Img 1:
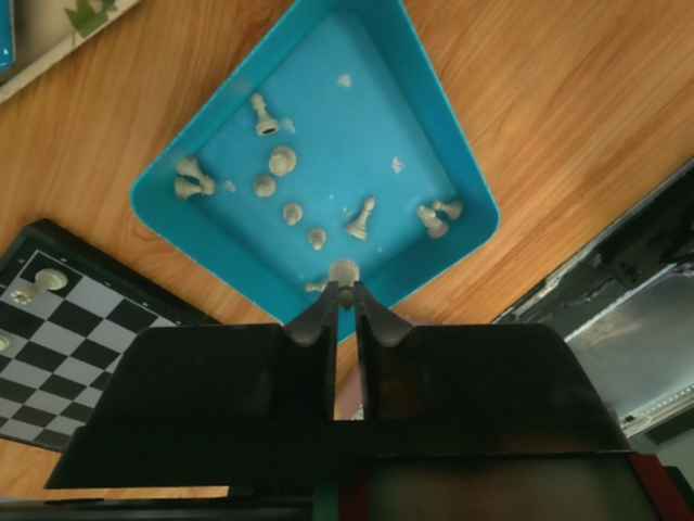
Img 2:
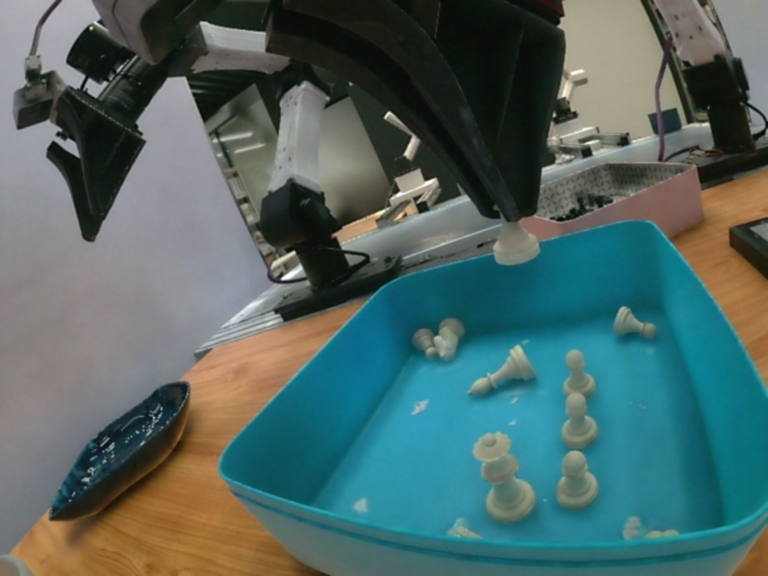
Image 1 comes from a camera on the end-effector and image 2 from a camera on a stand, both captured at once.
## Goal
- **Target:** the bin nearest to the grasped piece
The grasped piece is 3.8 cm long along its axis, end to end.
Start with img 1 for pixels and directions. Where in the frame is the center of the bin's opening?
x=337, y=217
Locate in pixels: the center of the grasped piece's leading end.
x=343, y=271
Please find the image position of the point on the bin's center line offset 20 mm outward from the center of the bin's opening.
x=340, y=228
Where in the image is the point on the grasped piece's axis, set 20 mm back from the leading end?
x=345, y=289
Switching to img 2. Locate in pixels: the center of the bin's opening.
x=480, y=327
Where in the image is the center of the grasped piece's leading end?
x=517, y=255
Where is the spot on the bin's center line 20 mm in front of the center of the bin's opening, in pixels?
x=464, y=283
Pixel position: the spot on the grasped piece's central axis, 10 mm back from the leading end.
x=512, y=233
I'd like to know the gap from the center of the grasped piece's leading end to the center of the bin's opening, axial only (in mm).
17 mm
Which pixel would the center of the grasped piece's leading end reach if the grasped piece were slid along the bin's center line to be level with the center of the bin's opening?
x=528, y=289
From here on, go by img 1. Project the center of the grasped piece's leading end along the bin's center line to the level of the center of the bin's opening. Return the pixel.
x=340, y=259
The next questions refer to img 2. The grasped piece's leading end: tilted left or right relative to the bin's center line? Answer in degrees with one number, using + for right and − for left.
-3
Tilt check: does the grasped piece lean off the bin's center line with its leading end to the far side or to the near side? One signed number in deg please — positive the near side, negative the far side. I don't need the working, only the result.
-2
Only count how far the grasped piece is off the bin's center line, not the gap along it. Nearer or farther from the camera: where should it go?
nearer
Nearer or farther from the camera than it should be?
farther
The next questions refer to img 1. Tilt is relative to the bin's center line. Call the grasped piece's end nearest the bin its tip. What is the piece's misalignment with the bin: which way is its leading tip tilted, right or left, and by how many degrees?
Right, 4 degrees
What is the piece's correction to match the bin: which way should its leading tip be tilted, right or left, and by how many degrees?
Left, 4 degrees
